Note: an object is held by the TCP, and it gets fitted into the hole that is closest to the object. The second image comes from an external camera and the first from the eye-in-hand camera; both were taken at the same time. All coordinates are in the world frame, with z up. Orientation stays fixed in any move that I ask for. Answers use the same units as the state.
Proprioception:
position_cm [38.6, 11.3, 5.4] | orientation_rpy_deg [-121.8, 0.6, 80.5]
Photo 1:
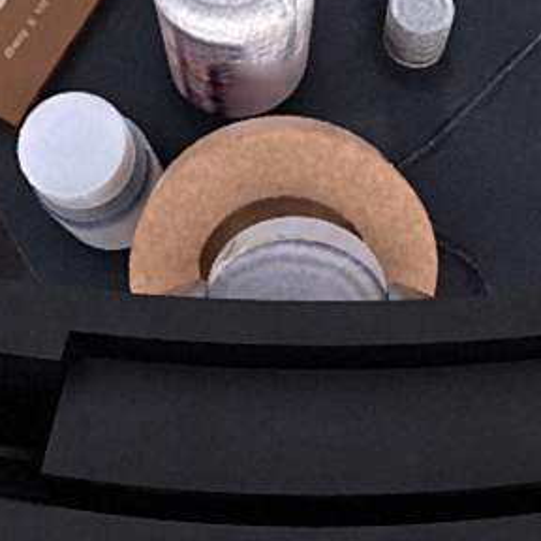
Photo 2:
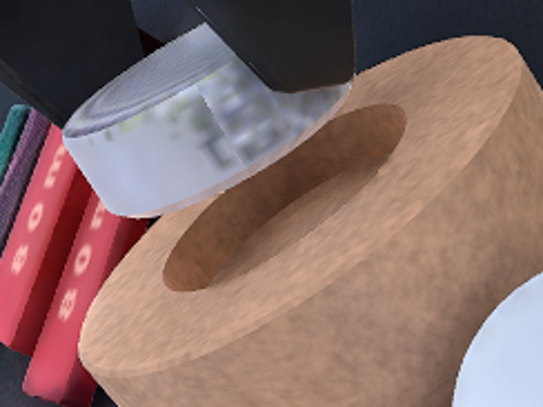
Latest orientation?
[-121.8, 0.6, 80.5]
